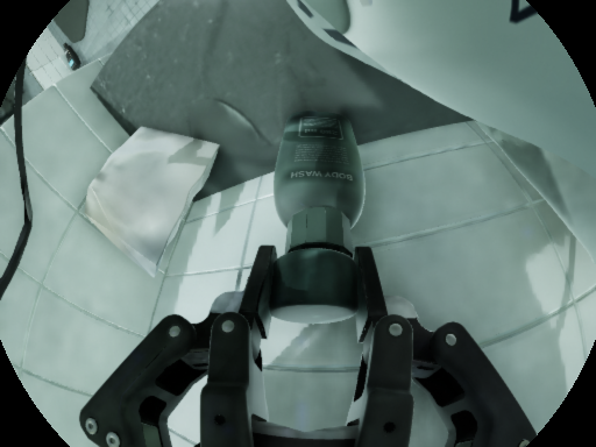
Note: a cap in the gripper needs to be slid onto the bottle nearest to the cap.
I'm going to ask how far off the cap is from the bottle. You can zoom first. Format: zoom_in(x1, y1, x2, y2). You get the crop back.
zoom_in(250, 170, 400, 320)
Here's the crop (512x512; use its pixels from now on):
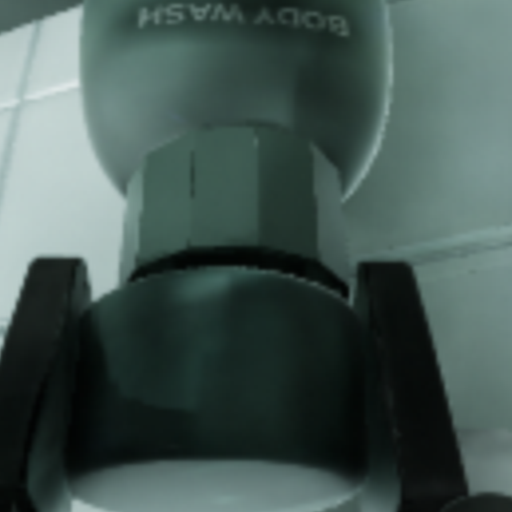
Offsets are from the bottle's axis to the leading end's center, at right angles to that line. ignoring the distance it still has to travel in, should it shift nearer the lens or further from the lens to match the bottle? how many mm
further from the lens, 2 mm
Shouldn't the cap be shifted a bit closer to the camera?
No
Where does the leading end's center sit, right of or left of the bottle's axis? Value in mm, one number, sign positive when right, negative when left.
-2
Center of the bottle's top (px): [233, 307]
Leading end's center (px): [221, 328]
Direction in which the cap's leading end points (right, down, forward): [0.06, -0.79, 0.62]
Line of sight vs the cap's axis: 62.9 deg
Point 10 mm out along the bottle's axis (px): [233, 373]
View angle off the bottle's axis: 61.9 deg
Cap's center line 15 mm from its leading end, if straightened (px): [219, 433]
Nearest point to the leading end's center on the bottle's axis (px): [233, 336]
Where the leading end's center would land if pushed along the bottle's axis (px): [222, 299]
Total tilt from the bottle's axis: 0.7 deg
